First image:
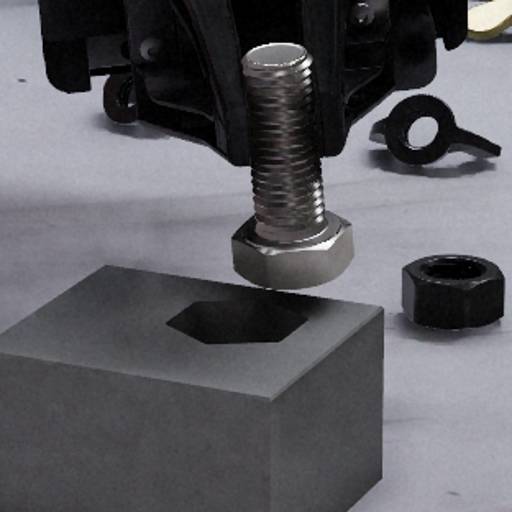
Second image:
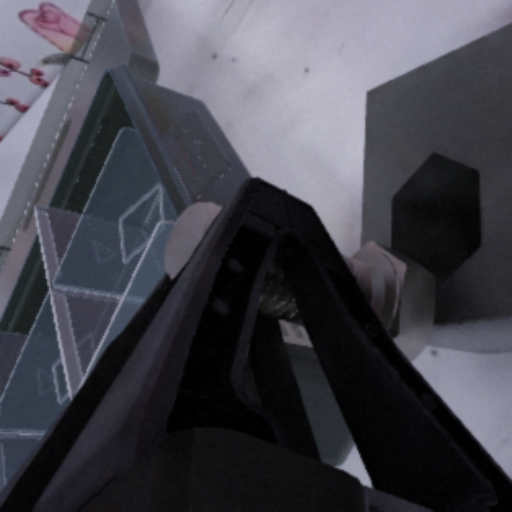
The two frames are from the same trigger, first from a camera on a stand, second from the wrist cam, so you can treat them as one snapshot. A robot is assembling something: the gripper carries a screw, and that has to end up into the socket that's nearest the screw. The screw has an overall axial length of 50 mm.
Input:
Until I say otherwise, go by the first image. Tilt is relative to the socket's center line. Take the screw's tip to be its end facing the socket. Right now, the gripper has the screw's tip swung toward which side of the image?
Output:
Right

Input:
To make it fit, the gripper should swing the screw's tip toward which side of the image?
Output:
Left

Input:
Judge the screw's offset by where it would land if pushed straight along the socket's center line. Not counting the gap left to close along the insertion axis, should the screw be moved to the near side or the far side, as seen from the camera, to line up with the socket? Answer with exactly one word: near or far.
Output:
near

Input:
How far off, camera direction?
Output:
17 mm too far from the camera.

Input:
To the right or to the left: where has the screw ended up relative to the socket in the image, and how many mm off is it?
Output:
To the right, 13 mm

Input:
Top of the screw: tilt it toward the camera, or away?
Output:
Away

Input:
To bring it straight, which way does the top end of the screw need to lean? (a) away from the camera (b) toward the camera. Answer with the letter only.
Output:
a

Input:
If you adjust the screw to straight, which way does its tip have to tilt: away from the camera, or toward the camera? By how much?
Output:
Toward the camera, 6 degrees
